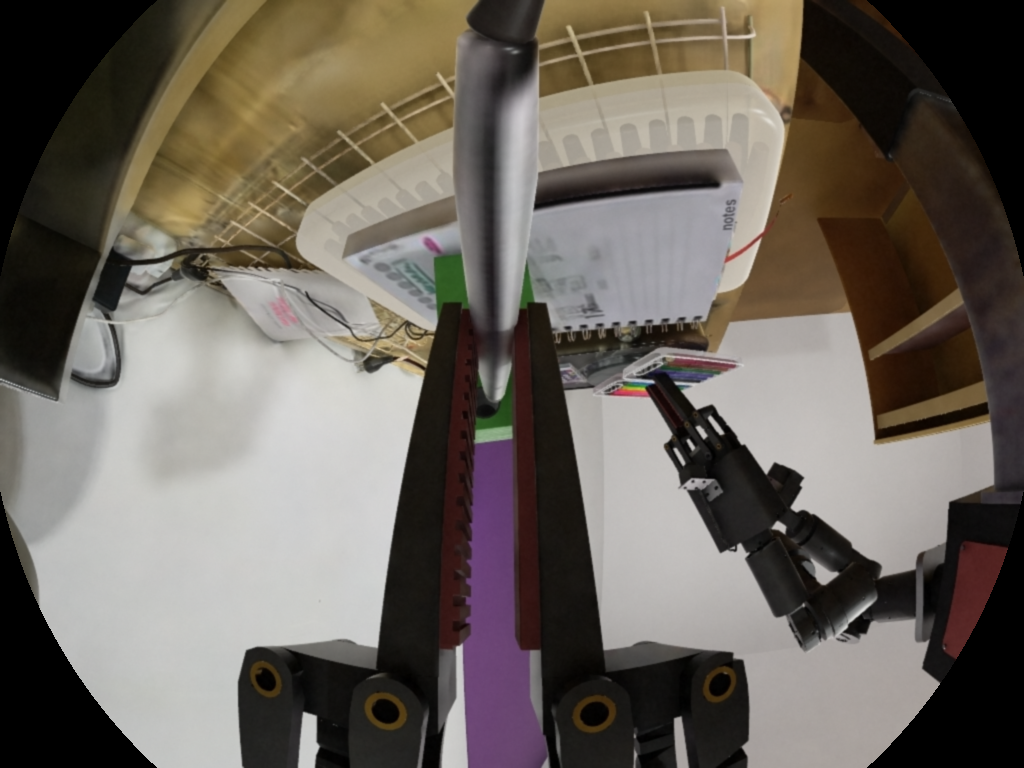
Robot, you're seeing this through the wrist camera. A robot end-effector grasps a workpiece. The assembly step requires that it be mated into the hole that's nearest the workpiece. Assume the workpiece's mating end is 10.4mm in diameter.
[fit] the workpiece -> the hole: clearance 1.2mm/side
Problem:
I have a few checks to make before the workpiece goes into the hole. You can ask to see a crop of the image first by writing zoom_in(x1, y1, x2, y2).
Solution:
zoom_in(440, 340, 540, 440)
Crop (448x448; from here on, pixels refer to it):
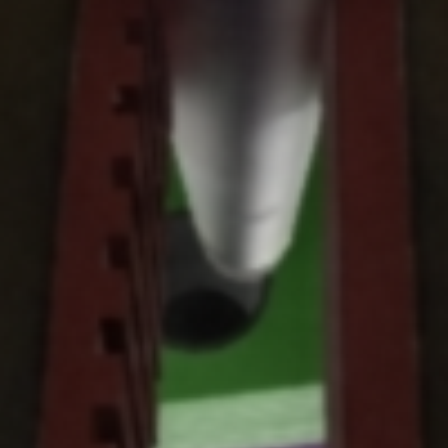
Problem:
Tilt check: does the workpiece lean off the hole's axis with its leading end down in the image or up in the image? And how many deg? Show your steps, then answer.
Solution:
Leading end at (244, 244)
50 mm back along its center line: (242, 59)
If it were straight, that would be at (252, 72)
The difference has a component of 13.2 px up in the image
At about 14.84 px/mm, that's 13.2 / 14.84 = 0.9 mm
Its rear end leans asin(0.9 / 50) = 1° that way, so its leading end points down in the image
So: 1° down
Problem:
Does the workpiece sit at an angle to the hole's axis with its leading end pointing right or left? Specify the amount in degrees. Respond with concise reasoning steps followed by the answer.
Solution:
Leading end at (244, 244)
50 mm back along its center line: (242, 59)
If it were straight, that would be at (252, 72)
The difference has a component of 10.1 px left
At about 15.7 px/mm, that's 10.1 / 15.7 = 0.6 mm
Its rear end leans asin(0.6 / 50) = 1° that way, so its leading end points right
So: 1° right
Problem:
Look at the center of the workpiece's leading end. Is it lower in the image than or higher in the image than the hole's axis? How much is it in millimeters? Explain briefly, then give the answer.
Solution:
Leading end at (244, 244), hole at (196, 279)
Gap along the axis ≈ 7.8 mm
Pushed straight in, it lands at (243, 261)
Its miss has a component of 18.1 px up in the image
Scale that way ≈ 9.99 px/mm
Offset = 18.1 / 9.99 = 1.8 mm
So: 1.8 mm higher
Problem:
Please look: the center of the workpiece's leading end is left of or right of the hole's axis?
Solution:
Right
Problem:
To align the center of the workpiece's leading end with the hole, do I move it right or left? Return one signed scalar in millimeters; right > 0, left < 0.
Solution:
-4.7
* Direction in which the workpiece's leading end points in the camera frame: [-0.04, 0.26, 0.96]
